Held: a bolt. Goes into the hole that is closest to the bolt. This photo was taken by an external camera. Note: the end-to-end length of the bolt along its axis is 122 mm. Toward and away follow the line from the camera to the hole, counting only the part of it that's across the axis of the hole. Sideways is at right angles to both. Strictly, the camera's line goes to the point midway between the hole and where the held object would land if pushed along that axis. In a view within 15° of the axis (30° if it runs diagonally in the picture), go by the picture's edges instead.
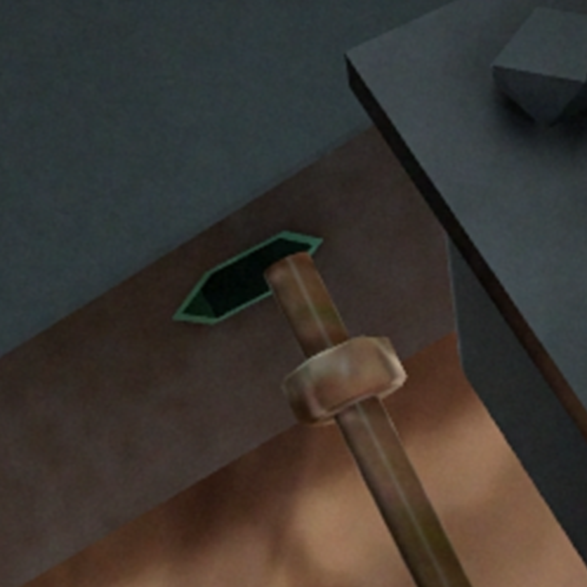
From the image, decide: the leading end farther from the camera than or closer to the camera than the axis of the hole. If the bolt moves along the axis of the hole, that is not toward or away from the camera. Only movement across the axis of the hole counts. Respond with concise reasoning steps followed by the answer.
Leading end at (285,263), hole at (247,279)
Gap along the axis ≈ 1.8 mm
Pushed straight in, it lands at (276,247)
Its miss has a component of 12.6 px closer to the camera
Scale that way ≈ 3.5 px/mm
Offset = 12.6 / 3.5 = 3.6 mm
So: closer

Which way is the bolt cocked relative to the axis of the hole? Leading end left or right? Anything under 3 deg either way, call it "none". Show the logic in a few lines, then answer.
Leading end at (285,263)
30 mm back along its center line: (428,554)
If it were straight, that would be at (449,537)
The difference has a component of 26.2 px left
At about 11.39 px/mm, that's 26.2 / 11.39 = 2.3 mm
Its tail end leans asin(2.3 / 30) = 4° that way, so its leading end points right
So: right

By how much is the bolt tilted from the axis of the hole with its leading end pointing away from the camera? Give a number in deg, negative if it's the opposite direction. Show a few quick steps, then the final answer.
If it were straight, the bolt would be seen about 71° from end-on
It's seen about 78° from end-on
Its tail end leans 78 - 71 = 7° farther from the camera, so its leading end points closer to the camera
So: -7

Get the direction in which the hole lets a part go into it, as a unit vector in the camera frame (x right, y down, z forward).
[-0.43, -0.85, 0.31]

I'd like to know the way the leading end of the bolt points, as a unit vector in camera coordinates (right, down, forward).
[-0.40, -0.90, 0.18]

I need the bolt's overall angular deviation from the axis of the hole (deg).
9 deg
